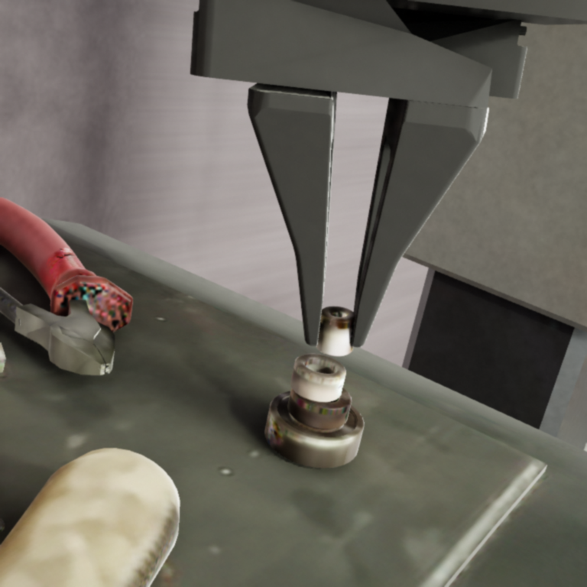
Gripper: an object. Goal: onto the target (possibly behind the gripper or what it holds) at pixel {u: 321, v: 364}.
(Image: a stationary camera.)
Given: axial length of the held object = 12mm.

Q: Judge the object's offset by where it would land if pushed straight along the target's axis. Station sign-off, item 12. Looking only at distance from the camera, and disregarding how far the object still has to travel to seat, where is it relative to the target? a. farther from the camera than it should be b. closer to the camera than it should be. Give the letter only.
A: b
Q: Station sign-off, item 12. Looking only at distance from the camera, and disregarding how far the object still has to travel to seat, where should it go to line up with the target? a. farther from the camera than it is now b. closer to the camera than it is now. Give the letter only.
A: a
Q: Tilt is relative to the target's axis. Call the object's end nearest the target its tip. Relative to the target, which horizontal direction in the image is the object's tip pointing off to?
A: Right
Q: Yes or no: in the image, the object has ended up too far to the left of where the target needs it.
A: No
